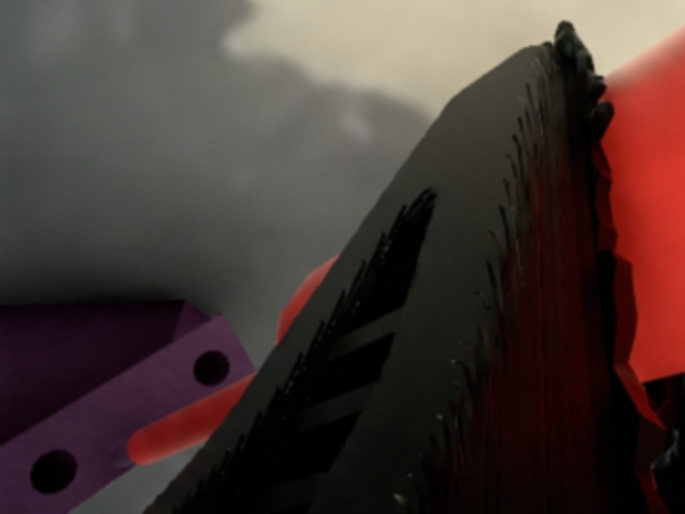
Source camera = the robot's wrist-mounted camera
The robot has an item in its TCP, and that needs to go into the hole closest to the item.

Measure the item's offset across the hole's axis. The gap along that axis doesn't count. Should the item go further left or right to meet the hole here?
left

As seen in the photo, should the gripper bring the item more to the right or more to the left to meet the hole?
It should bring it more to the left.

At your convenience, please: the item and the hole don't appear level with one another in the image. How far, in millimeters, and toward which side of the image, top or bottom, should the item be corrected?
Toward the bottom, 2.0 mm

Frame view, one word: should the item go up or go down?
down
